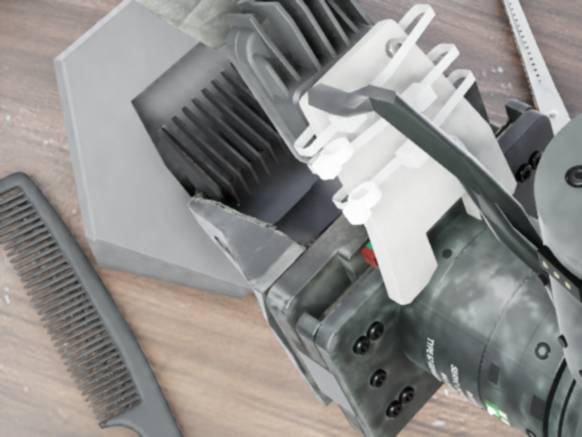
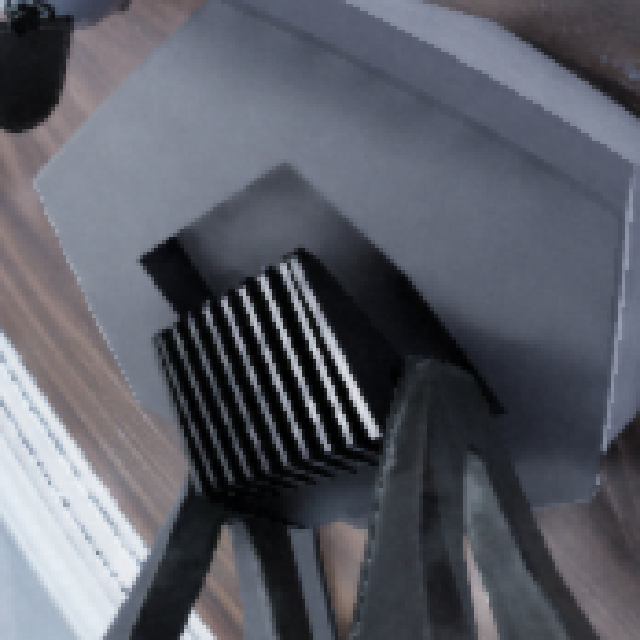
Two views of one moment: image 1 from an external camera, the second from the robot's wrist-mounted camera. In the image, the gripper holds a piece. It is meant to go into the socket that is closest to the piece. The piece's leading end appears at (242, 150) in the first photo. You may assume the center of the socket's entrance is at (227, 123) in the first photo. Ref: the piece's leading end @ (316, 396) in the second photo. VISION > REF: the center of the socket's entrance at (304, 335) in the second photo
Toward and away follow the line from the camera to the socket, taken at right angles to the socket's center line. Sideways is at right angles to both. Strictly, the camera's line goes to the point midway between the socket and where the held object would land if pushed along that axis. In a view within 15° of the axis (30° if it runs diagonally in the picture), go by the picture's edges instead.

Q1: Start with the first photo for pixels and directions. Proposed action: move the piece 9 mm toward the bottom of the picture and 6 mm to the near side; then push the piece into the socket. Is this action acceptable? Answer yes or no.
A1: No. That move goes the wrong way. Tilt the piece's tail end 6° toward the bottom of the picture, pivoting on its leading end. Move the piece 9 mm toward the top of the picture and 6 mm to the near side. Then slide it straight in.
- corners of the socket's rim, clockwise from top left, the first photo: (120, 110), (234, 11), (328, 135), (220, 232)
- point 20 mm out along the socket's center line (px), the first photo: (245, 126)
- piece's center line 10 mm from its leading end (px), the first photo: (253, 150)
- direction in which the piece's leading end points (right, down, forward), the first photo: [-0.40, -0.02, 0.92]
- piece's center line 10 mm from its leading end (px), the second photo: (295, 433)
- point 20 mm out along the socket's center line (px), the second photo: (254, 414)
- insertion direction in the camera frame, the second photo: [0.40, -0.69, 0.61]
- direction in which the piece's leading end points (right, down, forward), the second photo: [0.36, -0.64, 0.68]
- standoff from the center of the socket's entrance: 5 mm
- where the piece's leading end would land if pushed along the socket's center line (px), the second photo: (327, 378)
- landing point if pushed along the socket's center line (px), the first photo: (238, 149)
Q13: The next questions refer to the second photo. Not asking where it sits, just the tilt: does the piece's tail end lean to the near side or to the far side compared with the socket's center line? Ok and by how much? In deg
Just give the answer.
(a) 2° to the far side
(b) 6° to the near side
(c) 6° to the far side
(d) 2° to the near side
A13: b
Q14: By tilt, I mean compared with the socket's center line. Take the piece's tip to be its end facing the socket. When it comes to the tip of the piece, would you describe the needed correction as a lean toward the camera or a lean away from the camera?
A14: Toward
